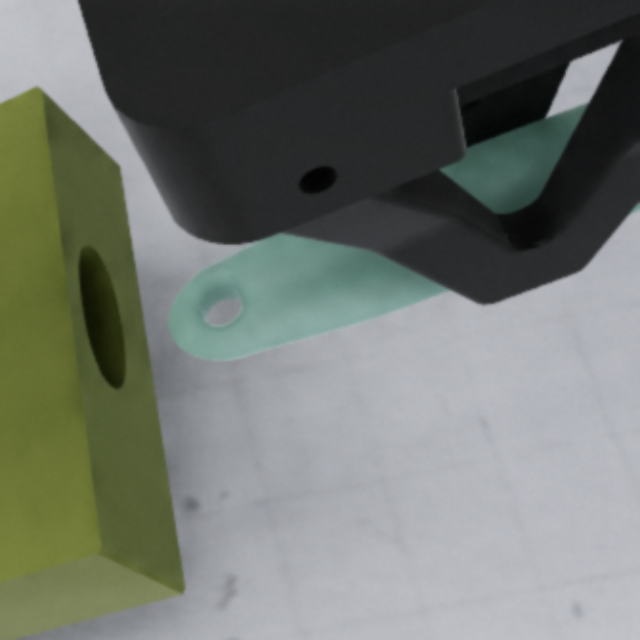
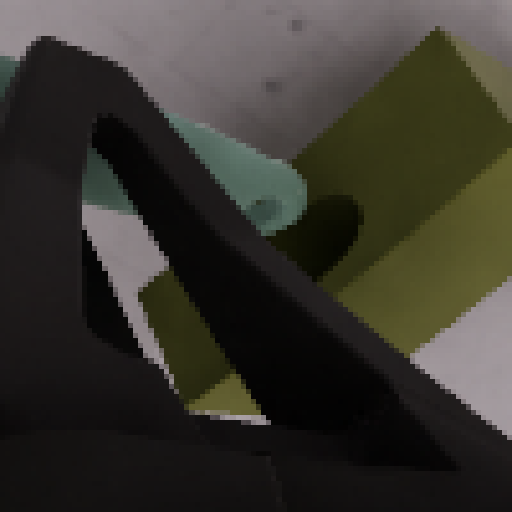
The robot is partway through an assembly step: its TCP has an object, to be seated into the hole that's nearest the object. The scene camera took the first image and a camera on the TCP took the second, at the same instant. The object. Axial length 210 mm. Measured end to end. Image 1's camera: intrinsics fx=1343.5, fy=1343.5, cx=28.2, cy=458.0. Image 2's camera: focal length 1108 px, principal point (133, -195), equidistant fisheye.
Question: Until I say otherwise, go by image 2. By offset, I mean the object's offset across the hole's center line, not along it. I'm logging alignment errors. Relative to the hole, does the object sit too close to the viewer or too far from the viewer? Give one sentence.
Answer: It sits too close to the viewer.
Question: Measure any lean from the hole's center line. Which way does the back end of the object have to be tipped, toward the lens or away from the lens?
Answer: Toward the lens
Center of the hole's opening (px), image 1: (102, 316)
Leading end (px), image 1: (170, 333)
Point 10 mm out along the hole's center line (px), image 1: (164, 292)
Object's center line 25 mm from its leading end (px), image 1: (341, 264)
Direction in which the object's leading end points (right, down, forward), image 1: [-0.90, 0.35, 0.26]
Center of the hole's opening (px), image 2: (306, 247)
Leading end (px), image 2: (298, 211)
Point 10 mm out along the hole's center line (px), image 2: (270, 237)
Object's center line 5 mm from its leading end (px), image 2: (274, 204)
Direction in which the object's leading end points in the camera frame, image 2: [0.80, 0.42, 0.42]
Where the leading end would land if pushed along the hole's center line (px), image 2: (333, 221)
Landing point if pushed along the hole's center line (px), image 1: (109, 355)
